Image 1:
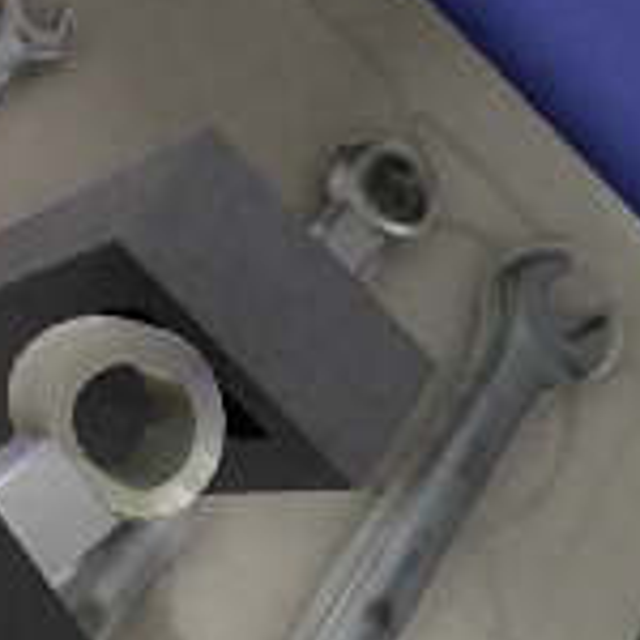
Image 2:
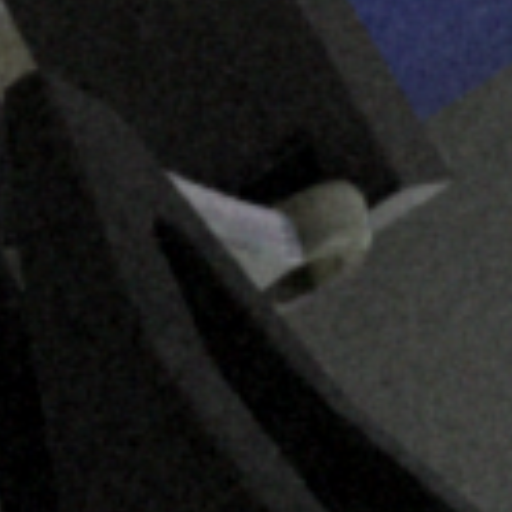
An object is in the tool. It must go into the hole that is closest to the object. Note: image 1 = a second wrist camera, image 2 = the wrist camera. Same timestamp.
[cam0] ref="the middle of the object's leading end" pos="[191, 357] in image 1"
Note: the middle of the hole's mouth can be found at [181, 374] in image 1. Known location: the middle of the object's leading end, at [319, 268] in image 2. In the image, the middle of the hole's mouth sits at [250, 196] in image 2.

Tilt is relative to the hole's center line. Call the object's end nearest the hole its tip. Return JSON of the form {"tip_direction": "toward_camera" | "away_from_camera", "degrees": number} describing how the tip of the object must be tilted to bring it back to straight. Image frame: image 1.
{"tip_direction": "away_from_camera", "degrees": 6}

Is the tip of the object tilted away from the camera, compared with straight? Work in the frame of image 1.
No

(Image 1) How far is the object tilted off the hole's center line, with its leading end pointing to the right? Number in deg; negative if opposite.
13

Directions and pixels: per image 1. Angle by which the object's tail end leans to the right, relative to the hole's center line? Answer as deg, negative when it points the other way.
-13

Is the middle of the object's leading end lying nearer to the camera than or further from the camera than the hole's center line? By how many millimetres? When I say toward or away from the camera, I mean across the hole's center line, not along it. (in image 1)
16.7 mm nearer

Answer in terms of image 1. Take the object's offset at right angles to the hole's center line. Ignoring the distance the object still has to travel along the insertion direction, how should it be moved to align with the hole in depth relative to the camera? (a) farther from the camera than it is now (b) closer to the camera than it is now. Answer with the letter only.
a

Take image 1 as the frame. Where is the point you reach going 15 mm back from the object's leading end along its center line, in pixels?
[95, 436]

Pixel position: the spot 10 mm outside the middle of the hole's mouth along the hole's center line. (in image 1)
[140, 429]

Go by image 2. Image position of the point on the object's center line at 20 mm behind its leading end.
[261, 245]

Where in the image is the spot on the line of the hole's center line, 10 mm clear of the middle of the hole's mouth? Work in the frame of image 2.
[218, 200]

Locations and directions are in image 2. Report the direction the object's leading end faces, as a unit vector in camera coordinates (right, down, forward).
[0.40, 0.27, 0.88]

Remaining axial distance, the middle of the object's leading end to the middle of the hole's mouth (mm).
6.6 mm

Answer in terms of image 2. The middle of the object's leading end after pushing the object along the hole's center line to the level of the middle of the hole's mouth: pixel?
[338, 263]

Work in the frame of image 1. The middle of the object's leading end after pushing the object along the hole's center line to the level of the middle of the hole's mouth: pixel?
[220, 317]
